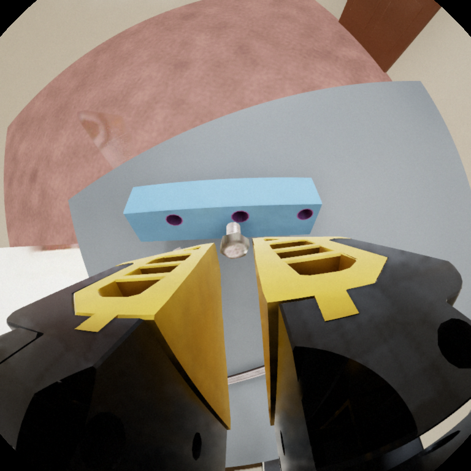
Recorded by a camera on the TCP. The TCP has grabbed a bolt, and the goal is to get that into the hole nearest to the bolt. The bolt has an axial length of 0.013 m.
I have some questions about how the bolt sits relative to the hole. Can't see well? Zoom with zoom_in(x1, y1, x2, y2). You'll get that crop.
zoom_in(180, 190, 280, 290)
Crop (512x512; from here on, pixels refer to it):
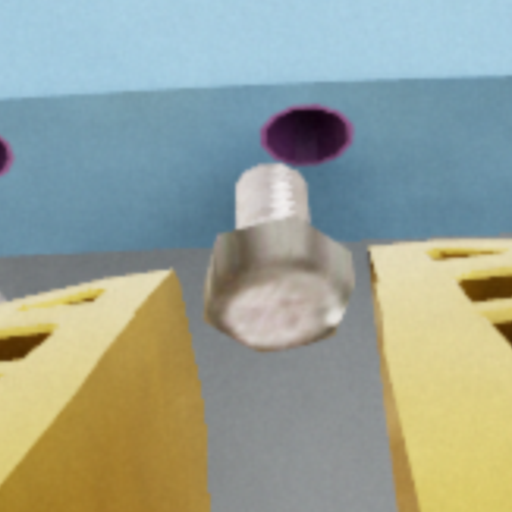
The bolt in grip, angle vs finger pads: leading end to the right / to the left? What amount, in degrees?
0°
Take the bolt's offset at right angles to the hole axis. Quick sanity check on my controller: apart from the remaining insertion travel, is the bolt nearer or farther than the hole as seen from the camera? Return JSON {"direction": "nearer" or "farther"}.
{"direction": "farther"}
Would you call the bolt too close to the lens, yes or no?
No
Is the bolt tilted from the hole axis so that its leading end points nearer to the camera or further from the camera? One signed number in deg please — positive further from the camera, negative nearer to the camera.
10
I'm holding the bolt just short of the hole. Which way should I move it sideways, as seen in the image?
Right.
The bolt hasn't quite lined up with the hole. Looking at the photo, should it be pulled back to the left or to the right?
It should be pulled back to the right.
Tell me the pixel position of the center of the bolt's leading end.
[271, 191]
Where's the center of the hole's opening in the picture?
[306, 136]
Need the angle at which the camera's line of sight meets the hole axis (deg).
50°
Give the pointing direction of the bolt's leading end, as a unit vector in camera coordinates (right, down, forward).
[-0.05, -0.69, 0.72]
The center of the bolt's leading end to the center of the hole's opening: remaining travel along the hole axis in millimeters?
2.7 mm
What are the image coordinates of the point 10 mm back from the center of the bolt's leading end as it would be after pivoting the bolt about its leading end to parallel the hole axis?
[275, 294]
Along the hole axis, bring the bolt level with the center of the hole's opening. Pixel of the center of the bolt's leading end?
[270, 166]
